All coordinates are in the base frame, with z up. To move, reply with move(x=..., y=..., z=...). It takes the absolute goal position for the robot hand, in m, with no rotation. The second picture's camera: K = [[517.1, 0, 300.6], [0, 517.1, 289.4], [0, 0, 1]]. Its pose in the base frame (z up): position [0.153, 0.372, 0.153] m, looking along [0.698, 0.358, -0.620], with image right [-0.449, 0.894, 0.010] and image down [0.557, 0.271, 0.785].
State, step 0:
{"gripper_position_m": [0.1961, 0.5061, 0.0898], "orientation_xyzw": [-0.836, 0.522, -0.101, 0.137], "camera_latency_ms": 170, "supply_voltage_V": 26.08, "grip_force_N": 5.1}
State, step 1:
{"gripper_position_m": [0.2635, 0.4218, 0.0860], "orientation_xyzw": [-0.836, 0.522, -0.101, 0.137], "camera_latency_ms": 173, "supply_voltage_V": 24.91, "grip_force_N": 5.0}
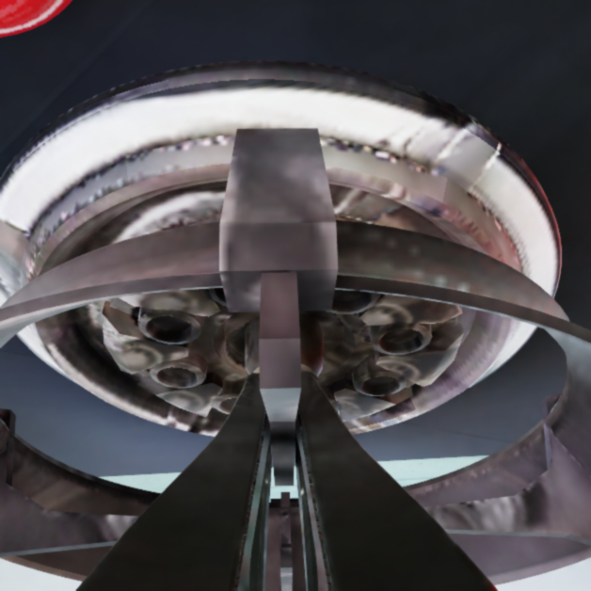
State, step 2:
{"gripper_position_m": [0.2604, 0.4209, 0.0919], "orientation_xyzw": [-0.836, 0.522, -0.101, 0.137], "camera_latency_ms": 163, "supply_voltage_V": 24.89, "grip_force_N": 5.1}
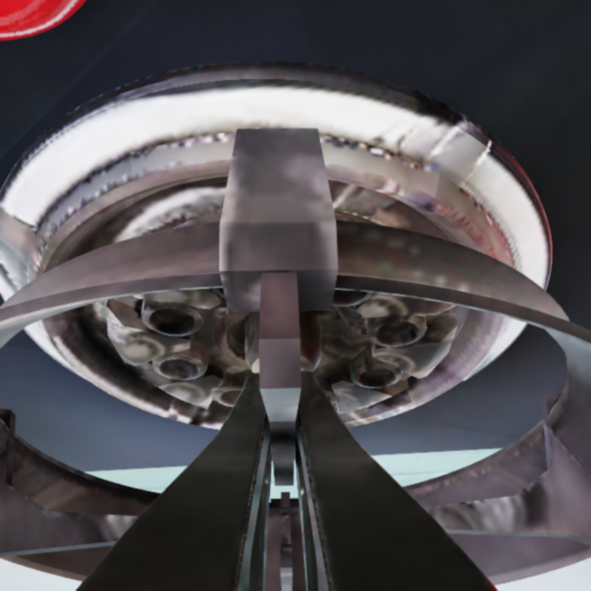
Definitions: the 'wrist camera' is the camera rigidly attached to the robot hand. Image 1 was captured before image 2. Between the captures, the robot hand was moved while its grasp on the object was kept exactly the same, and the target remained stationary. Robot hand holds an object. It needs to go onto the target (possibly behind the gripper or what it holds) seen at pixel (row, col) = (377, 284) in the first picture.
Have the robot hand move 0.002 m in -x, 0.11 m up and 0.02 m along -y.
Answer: move(x=0.2584, y=0.4009, z=0.2019)
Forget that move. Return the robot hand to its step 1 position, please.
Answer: move(x=0.2635, y=0.4218, z=0.0860)
